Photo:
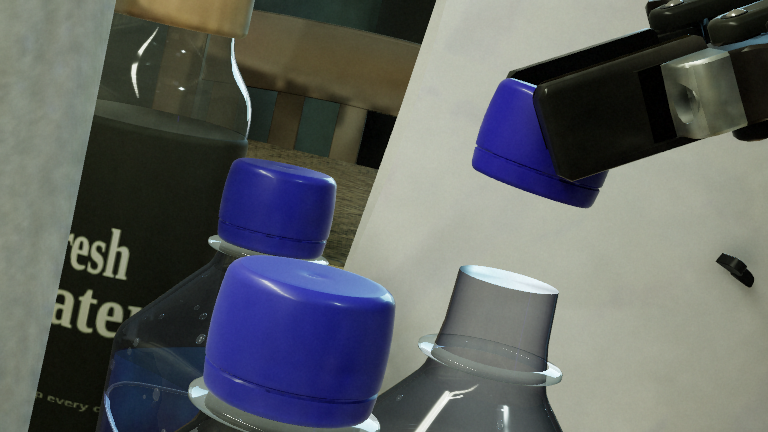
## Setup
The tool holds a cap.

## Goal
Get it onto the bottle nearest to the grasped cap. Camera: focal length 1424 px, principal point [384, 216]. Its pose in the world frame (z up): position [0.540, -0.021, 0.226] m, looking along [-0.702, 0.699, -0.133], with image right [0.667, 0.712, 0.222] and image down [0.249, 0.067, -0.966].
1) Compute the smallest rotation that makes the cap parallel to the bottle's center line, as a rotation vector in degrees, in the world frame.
[4, -4, 0]

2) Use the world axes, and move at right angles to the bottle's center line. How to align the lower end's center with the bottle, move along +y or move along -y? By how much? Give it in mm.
-y, 6 mm

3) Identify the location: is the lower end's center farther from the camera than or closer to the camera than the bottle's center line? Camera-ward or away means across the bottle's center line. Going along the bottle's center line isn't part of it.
farther

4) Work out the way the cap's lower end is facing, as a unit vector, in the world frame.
[-0.08, -0.07, -0.99]

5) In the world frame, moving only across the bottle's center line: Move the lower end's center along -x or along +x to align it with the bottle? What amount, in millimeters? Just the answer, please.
+x, 5 mm

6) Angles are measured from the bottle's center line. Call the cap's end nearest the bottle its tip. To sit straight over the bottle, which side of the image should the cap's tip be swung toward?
Right

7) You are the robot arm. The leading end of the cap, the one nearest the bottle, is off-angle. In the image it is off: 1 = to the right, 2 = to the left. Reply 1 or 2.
2

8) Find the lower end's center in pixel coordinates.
[530, 187]

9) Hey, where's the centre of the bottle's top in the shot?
[509, 279]

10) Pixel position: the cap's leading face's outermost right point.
[591, 208]

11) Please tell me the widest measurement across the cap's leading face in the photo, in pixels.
129 px

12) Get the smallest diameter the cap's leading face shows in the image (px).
11 px

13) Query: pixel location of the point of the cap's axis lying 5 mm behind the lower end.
[537, 166]

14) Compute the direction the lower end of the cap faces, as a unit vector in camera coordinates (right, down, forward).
[-0.32, 0.94, 0.14]

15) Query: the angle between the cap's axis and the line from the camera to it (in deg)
85°

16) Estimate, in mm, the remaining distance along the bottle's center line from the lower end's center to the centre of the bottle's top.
20 mm

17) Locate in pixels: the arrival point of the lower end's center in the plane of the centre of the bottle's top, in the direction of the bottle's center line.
[509, 273]

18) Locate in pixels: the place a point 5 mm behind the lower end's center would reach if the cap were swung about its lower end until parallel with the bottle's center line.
[535, 165]
